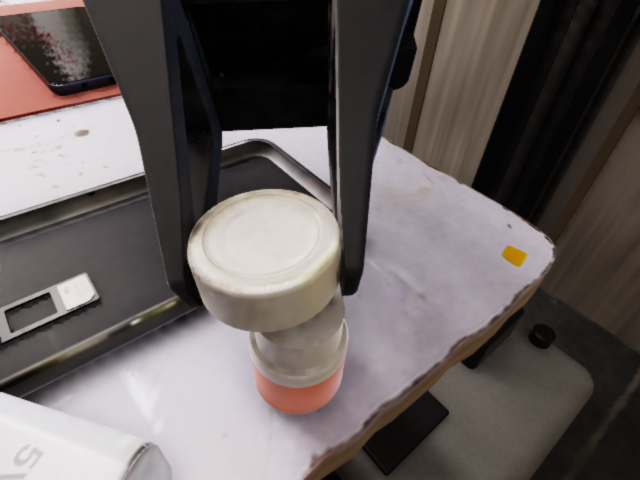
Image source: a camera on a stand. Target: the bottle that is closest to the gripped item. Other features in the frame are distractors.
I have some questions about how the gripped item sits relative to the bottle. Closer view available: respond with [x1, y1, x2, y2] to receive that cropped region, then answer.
[130, 150, 370, 390]
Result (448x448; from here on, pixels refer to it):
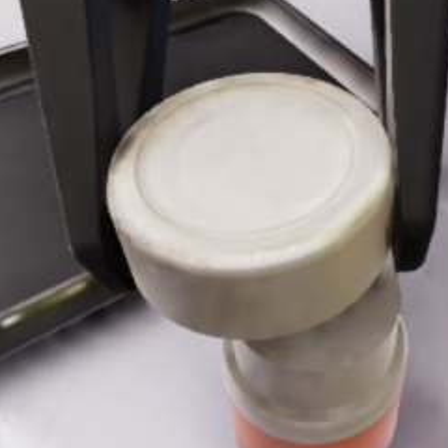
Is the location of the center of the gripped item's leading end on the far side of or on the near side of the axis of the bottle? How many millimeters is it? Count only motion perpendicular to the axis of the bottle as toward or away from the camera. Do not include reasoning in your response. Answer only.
Near side, 2.7 mm
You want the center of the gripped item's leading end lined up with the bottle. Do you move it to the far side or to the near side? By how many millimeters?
Far side, 2.7 mm
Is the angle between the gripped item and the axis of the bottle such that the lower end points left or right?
Right
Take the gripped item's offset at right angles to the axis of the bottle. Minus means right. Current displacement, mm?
6.6 mm
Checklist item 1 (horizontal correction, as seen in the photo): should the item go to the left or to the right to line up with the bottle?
Right
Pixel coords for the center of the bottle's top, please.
x=314, y=293
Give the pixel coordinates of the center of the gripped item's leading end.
x=262, y=229
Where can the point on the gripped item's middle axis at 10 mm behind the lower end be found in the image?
x=254, y=168
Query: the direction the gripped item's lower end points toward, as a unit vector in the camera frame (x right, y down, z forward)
[0.01, 0.74, 0.68]
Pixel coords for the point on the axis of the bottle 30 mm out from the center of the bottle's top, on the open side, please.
x=317, y=127
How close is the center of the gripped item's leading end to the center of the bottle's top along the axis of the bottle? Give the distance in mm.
16.5 mm
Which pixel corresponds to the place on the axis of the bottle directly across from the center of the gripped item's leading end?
x=316, y=211
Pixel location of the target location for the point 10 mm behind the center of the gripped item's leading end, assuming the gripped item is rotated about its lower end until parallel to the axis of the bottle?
x=259, y=168
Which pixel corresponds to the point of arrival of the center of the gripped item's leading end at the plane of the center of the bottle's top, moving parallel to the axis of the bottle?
x=267, y=311
